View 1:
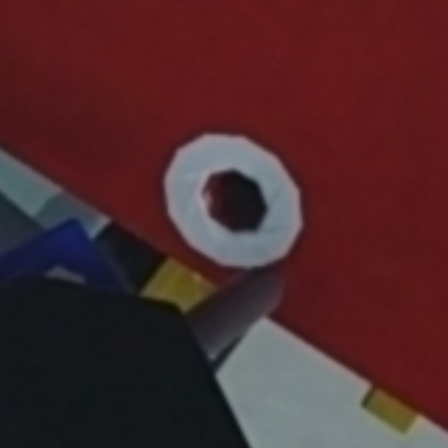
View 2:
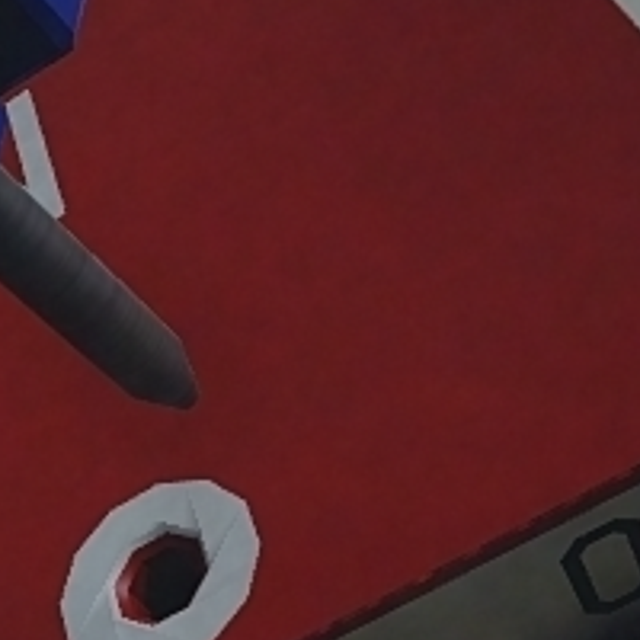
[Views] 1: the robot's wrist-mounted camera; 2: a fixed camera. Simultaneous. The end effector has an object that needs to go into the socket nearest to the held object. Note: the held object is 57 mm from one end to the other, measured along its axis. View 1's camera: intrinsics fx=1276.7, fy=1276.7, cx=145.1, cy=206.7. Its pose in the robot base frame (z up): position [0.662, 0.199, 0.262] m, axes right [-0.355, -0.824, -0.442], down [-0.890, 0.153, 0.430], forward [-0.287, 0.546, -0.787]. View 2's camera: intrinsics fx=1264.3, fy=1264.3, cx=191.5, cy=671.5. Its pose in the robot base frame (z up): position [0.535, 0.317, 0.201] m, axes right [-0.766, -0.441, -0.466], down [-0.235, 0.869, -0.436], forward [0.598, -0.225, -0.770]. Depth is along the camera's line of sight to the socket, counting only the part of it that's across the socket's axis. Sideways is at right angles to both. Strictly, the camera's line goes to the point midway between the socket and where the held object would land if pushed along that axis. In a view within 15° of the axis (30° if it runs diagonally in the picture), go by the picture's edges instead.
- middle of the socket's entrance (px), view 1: (231, 202)
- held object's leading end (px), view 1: (278, 275)
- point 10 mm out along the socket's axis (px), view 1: (202, 235)
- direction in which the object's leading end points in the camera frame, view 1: [0.54, -0.30, 0.79]
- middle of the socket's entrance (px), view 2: (156, 575)
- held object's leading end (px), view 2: (190, 401)
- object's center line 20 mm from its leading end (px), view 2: (20, 244)
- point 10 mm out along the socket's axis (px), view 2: (98, 516)
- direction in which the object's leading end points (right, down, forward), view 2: [0.60, 0.41, 0.68]
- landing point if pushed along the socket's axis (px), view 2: (258, 488)
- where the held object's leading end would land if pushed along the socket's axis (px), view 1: (313, 229)
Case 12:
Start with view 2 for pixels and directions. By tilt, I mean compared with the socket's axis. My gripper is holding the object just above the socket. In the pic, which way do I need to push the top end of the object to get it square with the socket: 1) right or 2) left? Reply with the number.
1
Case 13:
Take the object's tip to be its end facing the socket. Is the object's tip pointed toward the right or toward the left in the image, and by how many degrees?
Toward the right, 7°
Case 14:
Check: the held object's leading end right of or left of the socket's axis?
right
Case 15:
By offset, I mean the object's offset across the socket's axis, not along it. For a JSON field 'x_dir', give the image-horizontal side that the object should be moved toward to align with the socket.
left
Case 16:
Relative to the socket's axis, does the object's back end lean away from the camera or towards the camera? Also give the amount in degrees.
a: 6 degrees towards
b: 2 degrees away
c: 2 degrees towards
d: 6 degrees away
d
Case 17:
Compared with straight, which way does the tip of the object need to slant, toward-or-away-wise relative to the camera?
Away from the camera
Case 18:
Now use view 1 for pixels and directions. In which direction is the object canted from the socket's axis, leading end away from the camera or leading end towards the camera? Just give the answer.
away
